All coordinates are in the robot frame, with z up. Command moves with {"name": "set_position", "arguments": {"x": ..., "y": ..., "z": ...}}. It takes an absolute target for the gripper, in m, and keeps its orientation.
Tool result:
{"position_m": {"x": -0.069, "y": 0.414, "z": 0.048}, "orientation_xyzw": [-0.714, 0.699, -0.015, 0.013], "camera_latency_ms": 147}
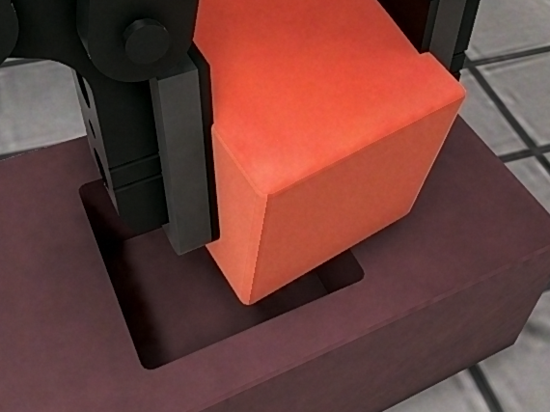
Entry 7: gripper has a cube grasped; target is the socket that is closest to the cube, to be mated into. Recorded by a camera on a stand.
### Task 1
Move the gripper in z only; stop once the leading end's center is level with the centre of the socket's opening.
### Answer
{"name": "set_position", "arguments": {"x": -0.069, "y": 0.414, "z": 0.044}}

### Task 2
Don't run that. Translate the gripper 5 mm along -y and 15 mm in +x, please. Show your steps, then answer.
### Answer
Now at {"x": -0.069, "y": 0.414, "z": 0.048}
Move by {"x": 0.015, "y": -0.005, "z": 0.000}
x: -0.069 + 0.015 = -0.054
y: 0.414 - 0.005 = 0.409
z: 0.048 + 0.000 = 0.048
=> {"name": "set_position", "arguments": {"x": -0.054, "y": 0.409, "z": 0.048}}
